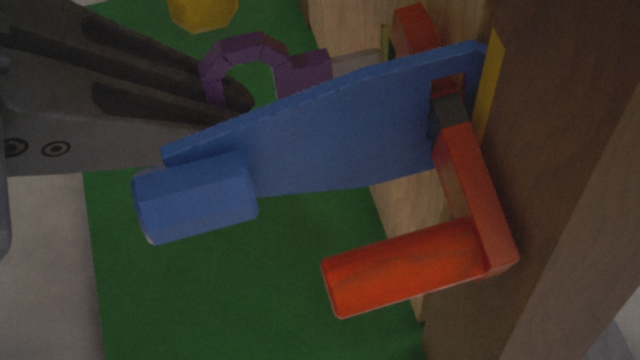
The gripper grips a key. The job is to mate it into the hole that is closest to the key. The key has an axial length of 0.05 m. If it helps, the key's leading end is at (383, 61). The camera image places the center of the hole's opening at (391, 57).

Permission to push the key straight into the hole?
No. Turn the key 11° clockwise, as seen from its back end. Then guide it straight in.
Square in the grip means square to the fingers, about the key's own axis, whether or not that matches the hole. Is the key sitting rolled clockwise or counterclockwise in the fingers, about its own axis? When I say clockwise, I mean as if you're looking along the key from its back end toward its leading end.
counterclockwise
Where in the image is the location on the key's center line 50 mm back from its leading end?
(206, 102)
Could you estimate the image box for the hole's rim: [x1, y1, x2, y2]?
[388, 38, 395, 76]
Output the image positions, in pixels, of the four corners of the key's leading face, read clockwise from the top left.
(381, 46), (384, 51), (385, 75), (382, 69)
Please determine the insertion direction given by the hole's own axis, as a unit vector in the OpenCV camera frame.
[0.96, -0.25, 0.10]
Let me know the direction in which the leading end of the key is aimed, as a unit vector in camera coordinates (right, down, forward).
[0.96, -0.24, 0.11]
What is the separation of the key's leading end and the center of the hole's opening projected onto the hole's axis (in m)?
0.0025 m
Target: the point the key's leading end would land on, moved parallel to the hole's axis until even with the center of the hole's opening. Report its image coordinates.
(391, 58)
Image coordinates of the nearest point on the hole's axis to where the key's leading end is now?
(382, 59)
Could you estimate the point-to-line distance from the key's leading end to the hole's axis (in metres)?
0.0005 m
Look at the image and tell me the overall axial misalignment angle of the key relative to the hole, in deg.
1°
